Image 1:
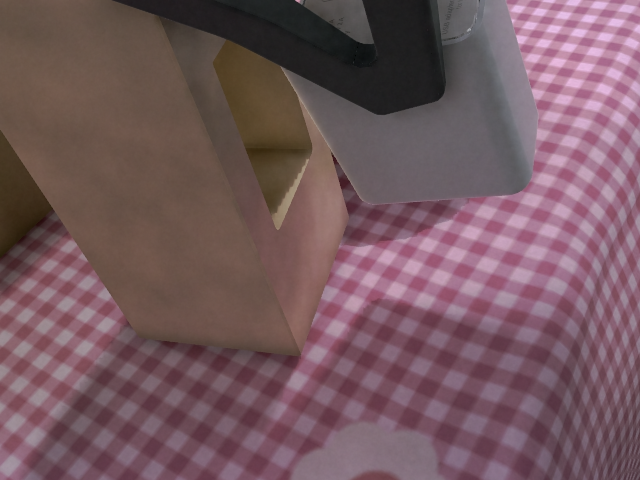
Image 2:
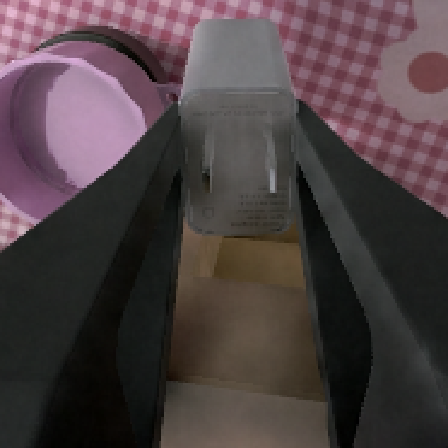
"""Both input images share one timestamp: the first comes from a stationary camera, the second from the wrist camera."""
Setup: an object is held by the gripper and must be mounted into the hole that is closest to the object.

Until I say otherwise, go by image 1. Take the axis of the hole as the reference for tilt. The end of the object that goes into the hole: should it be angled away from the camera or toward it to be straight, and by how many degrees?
Toward the camera, 6°
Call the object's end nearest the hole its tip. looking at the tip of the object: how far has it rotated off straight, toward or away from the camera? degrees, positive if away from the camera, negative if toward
+6°
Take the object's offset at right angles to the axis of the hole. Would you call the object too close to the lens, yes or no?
No
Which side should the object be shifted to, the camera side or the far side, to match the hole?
The camera side, 6.1 mm.
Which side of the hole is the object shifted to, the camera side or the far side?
The far side, 6.1 mm.
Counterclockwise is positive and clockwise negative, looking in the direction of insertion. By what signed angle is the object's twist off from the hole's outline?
+8°
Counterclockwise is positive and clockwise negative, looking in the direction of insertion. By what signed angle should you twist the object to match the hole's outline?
-8°
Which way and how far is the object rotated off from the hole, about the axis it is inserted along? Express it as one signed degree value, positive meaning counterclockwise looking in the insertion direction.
+8°
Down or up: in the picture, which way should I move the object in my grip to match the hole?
down
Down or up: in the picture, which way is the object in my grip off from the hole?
up
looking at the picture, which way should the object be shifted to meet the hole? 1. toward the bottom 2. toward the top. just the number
1
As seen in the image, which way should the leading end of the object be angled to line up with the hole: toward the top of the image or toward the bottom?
top
